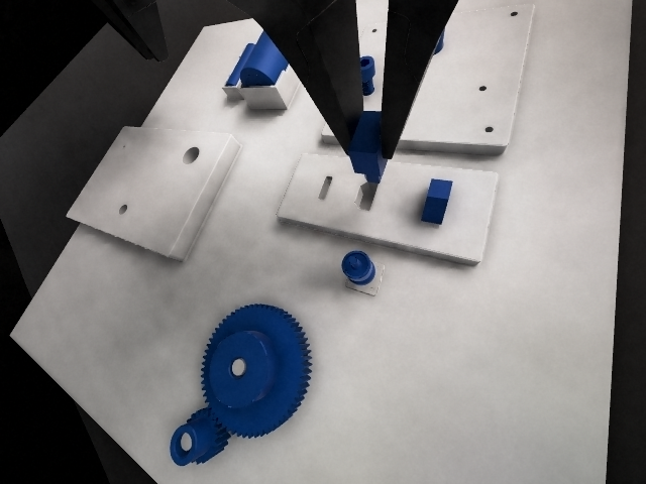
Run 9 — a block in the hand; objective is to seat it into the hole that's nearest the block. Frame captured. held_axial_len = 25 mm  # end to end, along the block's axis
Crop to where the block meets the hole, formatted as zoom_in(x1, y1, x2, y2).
zoom_in(300, 80, 450, 230)
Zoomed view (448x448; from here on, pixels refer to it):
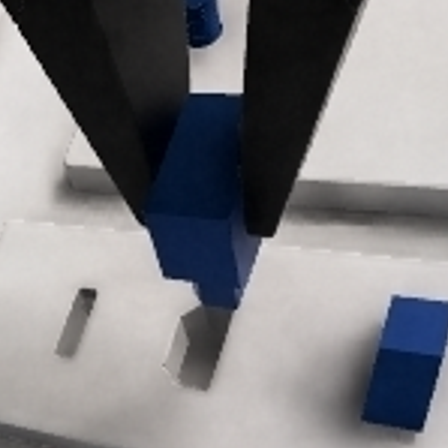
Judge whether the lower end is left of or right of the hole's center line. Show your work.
Lower end at [228, 265], hole at [197, 344]
Gap along the axis ≈ 19.5 mm
Pushed straight in, it lands at [238, 325]
Its miss has a component of 44.9 px right
Scale that way ≈ 5.27 px/mm
Offset = 44.9 / 5.27 = 8.5 mm
Final answer: right
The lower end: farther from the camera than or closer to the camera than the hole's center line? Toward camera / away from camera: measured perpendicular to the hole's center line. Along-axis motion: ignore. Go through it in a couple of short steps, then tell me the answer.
Lower end at [228, 265], hole at [197, 344]
Gap along the axis ≈ 19.5 mm
Pushed straight in, it lands at [238, 325]
Its miss has a component of 7.7 px farther from the camera
Scale that way ≈ 4.4 px/mm
Offset = 7.7 / 4.4 = 1.8 mm
Final answer: farther
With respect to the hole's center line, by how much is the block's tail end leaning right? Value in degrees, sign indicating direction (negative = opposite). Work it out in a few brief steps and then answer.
Lower end at [228, 265]
20 mm back along its center line: [213, 181]
If it were straight, that would be at [215, 181]
The difference has a component of 2.0 px left
At about 7.21 px/mm, that's 2.0 / 7.21 = 0.3 mm
Its tail end leans asin(0.3 / 20) = 1° that way, so its lower end points right
Final answer: -1
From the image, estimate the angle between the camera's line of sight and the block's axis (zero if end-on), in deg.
37 deg
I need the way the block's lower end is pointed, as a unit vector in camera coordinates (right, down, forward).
[0.32, 0.33, 0.89]
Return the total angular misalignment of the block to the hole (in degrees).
1 deg
